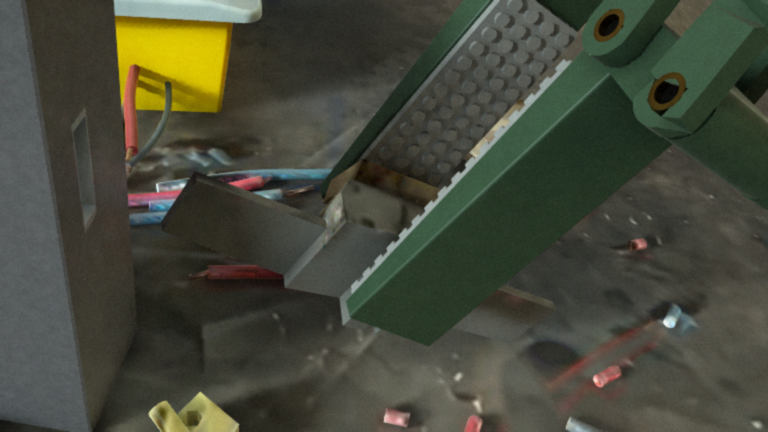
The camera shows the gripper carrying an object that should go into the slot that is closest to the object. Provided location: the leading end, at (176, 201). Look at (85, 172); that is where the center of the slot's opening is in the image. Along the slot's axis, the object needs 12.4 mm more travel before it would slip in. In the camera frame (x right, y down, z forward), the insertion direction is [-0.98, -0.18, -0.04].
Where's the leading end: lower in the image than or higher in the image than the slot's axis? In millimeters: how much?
lower, 2.3 mm
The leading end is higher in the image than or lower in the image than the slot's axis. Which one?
lower
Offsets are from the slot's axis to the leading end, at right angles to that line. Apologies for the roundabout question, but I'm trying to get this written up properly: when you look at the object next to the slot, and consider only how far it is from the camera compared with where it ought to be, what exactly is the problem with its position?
It's too far from the camera
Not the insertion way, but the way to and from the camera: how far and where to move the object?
20.7 mm closer to the camera
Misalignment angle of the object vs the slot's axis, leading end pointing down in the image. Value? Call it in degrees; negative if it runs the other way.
-8
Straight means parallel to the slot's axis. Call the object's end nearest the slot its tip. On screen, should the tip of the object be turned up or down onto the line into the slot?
down
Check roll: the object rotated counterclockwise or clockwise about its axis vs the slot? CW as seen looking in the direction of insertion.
counterclockwise
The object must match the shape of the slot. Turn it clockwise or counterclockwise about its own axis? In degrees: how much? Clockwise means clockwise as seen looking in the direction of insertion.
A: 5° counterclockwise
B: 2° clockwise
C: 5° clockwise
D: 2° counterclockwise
C
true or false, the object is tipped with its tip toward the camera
true
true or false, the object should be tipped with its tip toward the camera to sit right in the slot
false
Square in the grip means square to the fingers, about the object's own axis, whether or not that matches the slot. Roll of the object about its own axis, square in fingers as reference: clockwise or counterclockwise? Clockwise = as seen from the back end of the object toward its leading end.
counterclockwise
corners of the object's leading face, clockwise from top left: (194, 170), (193, 179), (159, 230), (160, 222)
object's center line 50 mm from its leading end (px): (376, 268)
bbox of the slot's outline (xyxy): [73, 117, 94, 224]
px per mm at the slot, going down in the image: 5.5
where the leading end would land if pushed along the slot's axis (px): (116, 190)
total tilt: 27°
